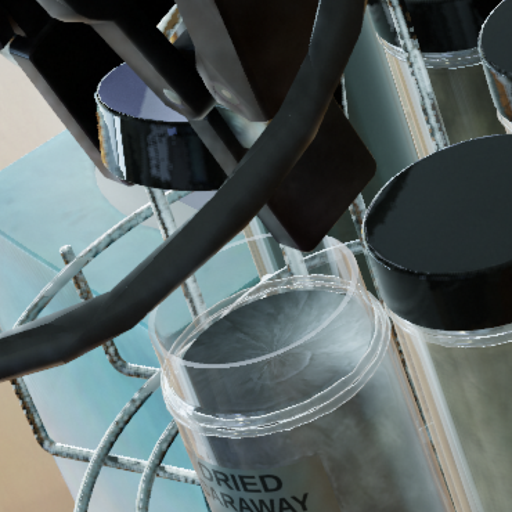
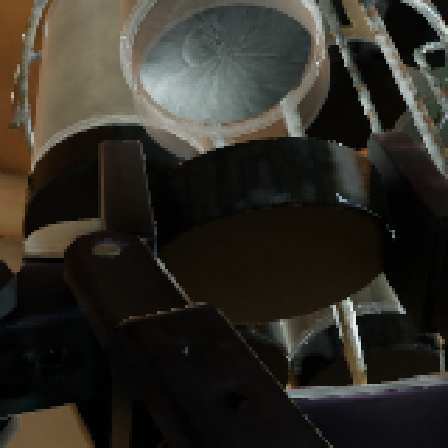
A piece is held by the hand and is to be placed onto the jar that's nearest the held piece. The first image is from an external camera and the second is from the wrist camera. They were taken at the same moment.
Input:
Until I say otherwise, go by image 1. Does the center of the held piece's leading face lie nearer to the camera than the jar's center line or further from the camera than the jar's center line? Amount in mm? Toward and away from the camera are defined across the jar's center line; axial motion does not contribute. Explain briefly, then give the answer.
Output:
Image 1: leading end at [225, 144], jar at [252, 297]
Image 2: leading end at [260, 210], jar at [232, 87]
Let g be the gap along the axis, d the offset away from image 1's camera, and s the offset to the right in image 1
s ≈ 5.1 mm
In image 1 it looks 27.1 mm out along the axis: 0.83 g + 0.55 d = 27.1
In image 2 it looks -0.2 mm across the axis (right is positive): 0.69 d - 0.72 s = -0.2
Solving: g = 29.3 mm, d = 5.0 mm
=> 5.0 mm further

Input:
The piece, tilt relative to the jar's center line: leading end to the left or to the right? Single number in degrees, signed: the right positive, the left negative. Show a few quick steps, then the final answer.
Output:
Leading end at [225, 144]
10 mm back along its center line: [219, 91]
If it were straight, that would be at [208, 98]
The difference has a component of 13.0 px to the right
At about 5.69 px/mm, that's 13.0 / 5.69 = 2.3 mm
Its tail end leans asin(2.3 / 10) = 13° that way, so its leading end points to the left
=> -13

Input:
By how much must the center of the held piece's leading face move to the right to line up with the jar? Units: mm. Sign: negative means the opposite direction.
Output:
-5.1

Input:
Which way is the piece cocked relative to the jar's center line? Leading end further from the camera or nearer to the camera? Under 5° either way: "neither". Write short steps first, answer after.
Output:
If it were straight, the piece would be seen about 59° from end-on
It's seen about 69° from end-on
Its tail end leans 69 - 59 = 10° further from the camera, so its leading end points nearer to the camera
=> Nearer

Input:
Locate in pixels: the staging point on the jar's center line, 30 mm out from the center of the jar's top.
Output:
[201, 164]

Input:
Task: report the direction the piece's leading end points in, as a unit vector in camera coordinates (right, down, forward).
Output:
[0.10, 0.91, 0.39]

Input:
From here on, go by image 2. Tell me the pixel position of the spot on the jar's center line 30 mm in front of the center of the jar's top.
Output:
[255, 183]

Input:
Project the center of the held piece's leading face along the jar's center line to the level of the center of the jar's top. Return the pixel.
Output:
[238, 115]

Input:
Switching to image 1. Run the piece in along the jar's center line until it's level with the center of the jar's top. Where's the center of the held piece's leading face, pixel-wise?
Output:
[273, 273]
